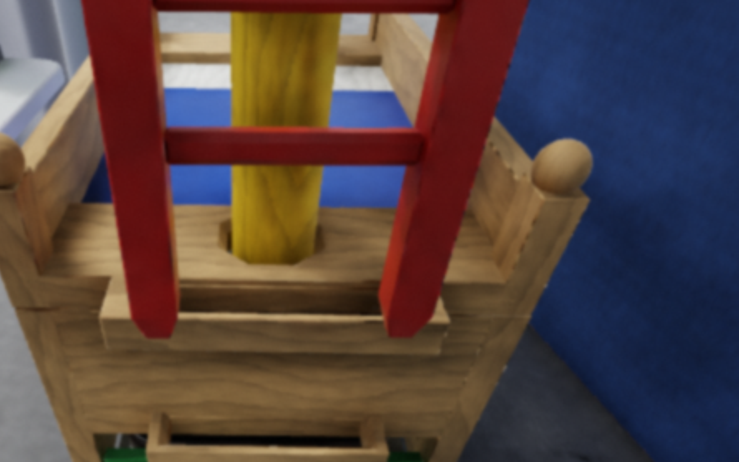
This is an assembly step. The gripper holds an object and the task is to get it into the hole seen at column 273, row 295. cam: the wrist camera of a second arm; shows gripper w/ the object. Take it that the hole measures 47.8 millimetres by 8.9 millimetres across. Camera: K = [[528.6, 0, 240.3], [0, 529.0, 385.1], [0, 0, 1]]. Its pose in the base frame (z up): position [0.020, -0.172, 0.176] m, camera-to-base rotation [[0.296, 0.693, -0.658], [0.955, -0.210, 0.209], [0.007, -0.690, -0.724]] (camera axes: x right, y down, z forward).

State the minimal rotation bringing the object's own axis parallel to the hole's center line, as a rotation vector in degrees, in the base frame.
[1, 4, 0]
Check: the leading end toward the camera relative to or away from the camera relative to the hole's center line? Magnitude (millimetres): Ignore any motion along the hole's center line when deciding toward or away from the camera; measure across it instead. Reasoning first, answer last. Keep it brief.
Leading end at [279, 332], hole at [273, 295]
Gap along the axis ≈ 2.8 mm
Pushed straight in, it lands at [278, 344]
Its miss has a component of 49.2 px toward the camera
Scale that way ≈ 3.61 px/mm
Offset = 49.2 / 3.61 = 13.6 mm
Answer: Toward, 13.6 mm
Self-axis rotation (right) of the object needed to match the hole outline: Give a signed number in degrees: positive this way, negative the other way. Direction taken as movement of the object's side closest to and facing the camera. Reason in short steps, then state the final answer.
Across its leading end, its midline runs from [144, 332] to [412, 331]
Matched to the hole, that would run from [145, 330] to [413, 334]
So it's rolled about 2° right
Answer: -2
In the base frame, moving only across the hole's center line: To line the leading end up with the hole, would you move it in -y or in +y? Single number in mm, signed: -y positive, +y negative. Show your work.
Move right ≈ -1.5 mm, along [0.38, 0.92, 0.00]
Move away from the camera ≈ 13.6 mm, along [-0.92, 0.38, 0.00]
y: -1.5 × 0.92 + 13.6 × 0.38 = 3.8 mm
Answer: -3.8
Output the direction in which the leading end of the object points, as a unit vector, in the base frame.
[0.07, -0.02, -1.00]
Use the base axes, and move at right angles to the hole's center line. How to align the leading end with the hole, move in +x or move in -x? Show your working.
Move right ≈ -1.5 mm, along [0.38, 0.92, 0.00]
Move away from the camera ≈ 13.6 mm, along [-0.92, 0.38, 0.00]
x: -1.5 × 0.38 + 13.6 × -0.92 = -13.1 mm
Answer: -x
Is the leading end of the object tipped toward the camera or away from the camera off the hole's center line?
Toward
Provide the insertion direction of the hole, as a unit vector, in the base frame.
[0.00, 0.00, -1.00]
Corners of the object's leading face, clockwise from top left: [146, 324], [408, 323], [416, 340], [143, 341]
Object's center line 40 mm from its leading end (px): [300, 44]
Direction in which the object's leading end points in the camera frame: [-0.01, 0.74, 0.67]
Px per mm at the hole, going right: 5.4
